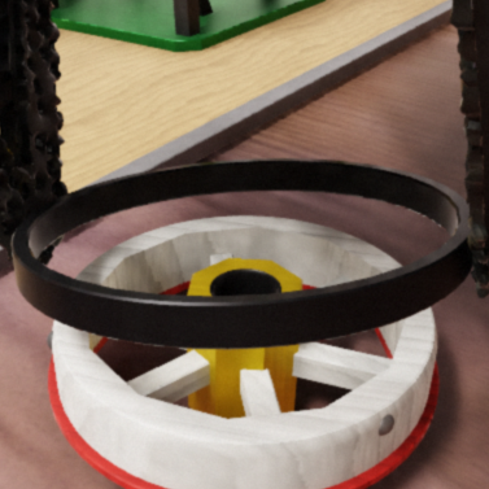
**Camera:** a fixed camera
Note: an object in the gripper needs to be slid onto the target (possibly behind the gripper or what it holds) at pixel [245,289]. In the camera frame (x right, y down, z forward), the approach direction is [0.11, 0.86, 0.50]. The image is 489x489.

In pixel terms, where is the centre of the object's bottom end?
(244, 248)
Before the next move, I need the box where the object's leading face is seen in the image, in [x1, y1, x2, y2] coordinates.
[16, 187, 473, 349]
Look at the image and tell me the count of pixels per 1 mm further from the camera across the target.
3.4
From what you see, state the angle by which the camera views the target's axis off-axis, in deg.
55.9°
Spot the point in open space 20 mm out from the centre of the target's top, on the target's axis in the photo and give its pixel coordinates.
(245, 180)
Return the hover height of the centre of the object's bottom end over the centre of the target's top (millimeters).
9 mm
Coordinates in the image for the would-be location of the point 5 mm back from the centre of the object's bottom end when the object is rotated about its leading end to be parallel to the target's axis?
(244, 220)
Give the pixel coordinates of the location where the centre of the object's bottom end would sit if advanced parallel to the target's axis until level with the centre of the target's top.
(243, 296)
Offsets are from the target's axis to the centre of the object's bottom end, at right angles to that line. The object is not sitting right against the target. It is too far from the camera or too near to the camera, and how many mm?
Too near to the camera, by 2 mm.
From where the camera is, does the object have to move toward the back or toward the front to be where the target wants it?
back
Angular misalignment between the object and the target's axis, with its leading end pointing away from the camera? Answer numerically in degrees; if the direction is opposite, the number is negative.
-12.0
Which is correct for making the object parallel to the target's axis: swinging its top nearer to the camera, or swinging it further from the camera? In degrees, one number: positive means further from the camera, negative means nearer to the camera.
-12.0
